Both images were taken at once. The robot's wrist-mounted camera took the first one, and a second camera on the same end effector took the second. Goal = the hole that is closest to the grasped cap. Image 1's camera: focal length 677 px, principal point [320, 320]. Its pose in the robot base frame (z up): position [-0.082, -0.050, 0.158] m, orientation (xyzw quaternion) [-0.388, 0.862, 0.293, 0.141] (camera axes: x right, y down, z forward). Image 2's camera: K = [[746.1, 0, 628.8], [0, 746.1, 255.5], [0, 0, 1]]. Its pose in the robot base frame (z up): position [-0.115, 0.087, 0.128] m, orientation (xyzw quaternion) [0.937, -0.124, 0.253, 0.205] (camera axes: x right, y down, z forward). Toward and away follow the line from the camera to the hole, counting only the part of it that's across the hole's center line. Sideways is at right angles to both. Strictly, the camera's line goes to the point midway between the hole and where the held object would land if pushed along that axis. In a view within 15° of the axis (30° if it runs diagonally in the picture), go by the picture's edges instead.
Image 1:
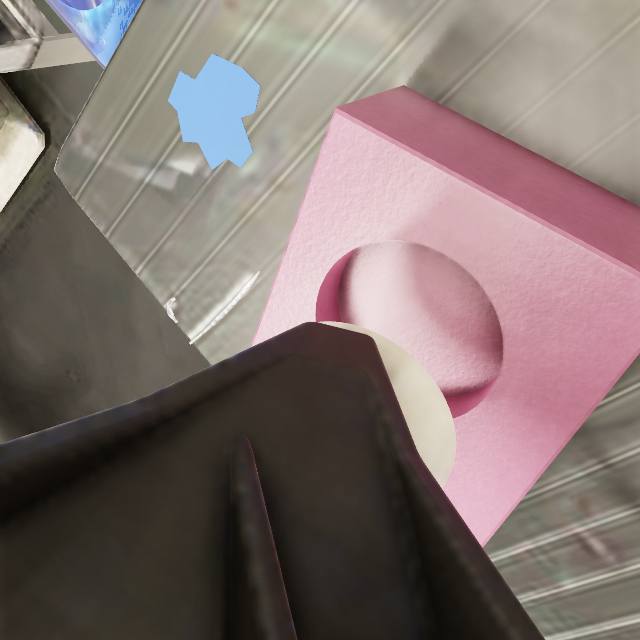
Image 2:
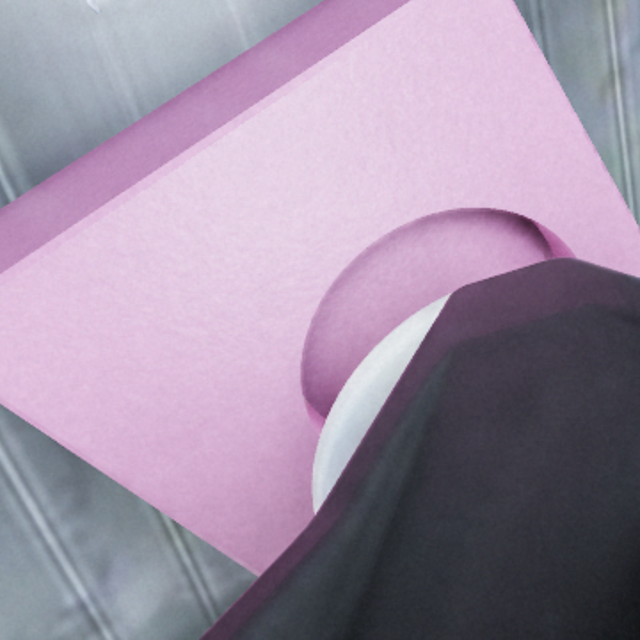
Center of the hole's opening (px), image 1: [403, 335]
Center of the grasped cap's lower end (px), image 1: [350, 420]
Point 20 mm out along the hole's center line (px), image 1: [363, 379]
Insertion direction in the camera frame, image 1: [0.47, -0.40, 0.79]
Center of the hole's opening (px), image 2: [462, 352]
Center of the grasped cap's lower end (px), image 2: [509, 444]
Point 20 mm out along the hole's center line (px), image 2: [520, 422]
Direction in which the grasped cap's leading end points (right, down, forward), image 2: [-0.51, -0.33, 0.79]
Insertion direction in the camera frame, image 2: [-0.53, -0.32, 0.79]
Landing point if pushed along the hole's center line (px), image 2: [431, 343]
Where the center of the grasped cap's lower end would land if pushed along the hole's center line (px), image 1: [404, 356]

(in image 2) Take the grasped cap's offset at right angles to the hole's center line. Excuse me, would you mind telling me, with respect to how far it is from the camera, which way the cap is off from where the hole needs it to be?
Too near the camera

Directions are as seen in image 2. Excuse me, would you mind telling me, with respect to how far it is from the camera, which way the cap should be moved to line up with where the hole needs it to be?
Farther from the camera

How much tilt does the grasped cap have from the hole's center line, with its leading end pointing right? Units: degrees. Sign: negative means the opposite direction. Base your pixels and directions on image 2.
1

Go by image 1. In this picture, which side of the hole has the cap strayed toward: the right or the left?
It has strayed toward the right.

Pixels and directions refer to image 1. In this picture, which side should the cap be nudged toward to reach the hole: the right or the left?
It should be nudged toward the left.
